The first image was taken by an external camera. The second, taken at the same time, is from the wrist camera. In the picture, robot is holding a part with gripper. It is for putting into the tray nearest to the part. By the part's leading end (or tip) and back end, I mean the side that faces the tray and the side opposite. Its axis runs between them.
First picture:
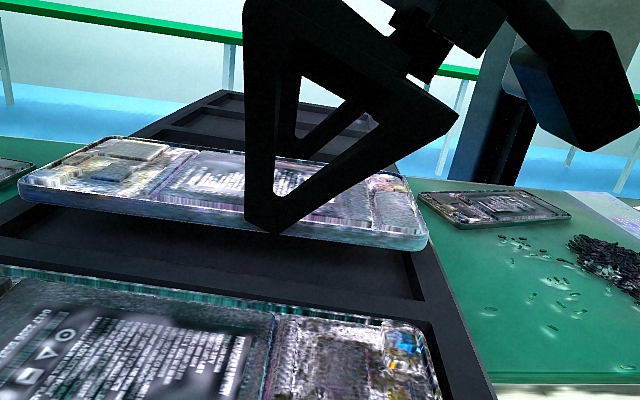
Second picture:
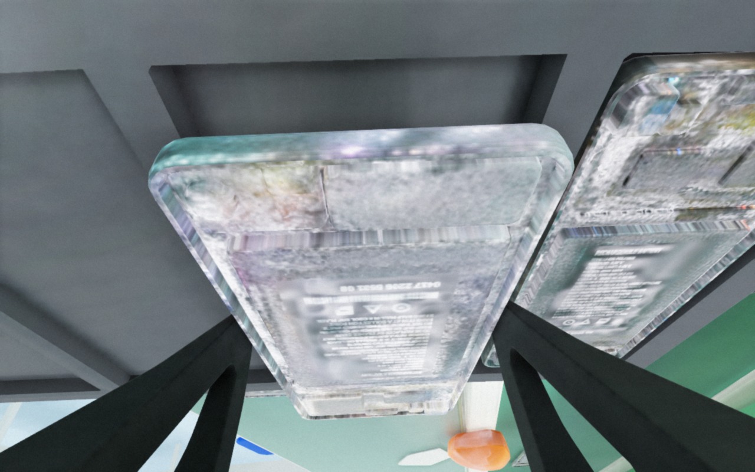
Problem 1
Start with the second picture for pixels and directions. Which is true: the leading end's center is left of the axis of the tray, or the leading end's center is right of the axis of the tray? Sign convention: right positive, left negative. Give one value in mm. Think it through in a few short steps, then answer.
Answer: Leading end at [372, 332], tray at [369, 292]
Gap along the axis ≈ 18.1 mm
Pushed straight in, it lands at [371, 287]
Its miss has a component of 1.7 px right
Scale that way ≈ 2.66 px/mm
Offset = 1.7 / 2.66 = 0.6 mm
=> +0.6
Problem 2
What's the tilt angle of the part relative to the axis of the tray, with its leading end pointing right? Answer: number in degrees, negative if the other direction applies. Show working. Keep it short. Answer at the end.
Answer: Leading end at [372, 332]
10 mm back along its center line: [374, 360]
If it were straight, that would be at [374, 360]
The difference has a component of 0.0 px left
At about 3.08 px/mm, that's 0.0 / 3.08 = 0.0 mm
Its back end leans asin(0.0 / 10) = 0° that way
=> 0
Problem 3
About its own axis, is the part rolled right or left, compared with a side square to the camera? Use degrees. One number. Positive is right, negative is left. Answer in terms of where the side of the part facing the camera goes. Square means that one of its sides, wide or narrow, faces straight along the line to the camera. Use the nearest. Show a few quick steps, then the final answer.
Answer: Across its leading end, its midline runs from [263, 337] to [481, 326]
Square to the camera, that would run from [262, 337] to [481, 327]
So it's rolled about 0°
=> 0
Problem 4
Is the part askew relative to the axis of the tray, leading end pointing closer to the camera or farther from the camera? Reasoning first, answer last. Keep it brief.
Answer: If it were straight, the part would be seen about 64° from end-on
It's seen about 65° from end-on
Its back end leans 65 - 64 = 1° farther from the camera, so its leading end points closer to the camera
=> closer
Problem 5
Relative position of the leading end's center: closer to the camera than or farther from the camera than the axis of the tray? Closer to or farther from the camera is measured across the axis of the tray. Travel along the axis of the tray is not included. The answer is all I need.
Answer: closer
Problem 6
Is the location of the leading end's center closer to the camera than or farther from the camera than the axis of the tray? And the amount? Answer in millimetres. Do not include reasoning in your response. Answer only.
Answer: closer, 3.6 mm
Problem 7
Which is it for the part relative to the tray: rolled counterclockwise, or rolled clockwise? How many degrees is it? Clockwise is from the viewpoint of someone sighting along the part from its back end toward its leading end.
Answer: 0°
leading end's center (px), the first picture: [242, 191]
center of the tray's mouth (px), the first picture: [232, 222]
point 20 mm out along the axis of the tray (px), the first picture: [235, 186]
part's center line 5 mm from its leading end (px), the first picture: [242, 181]
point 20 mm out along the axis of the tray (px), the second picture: [371, 342]
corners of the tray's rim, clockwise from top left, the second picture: [146, 63], [564, 50], [449, 373], [297, 381]
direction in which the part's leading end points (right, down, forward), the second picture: [-0.05, -0.78, 0.63]
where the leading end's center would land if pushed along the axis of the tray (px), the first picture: [239, 224]
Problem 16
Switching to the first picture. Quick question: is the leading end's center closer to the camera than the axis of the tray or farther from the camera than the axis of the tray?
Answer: closer
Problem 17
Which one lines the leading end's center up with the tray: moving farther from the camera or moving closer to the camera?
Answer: farther
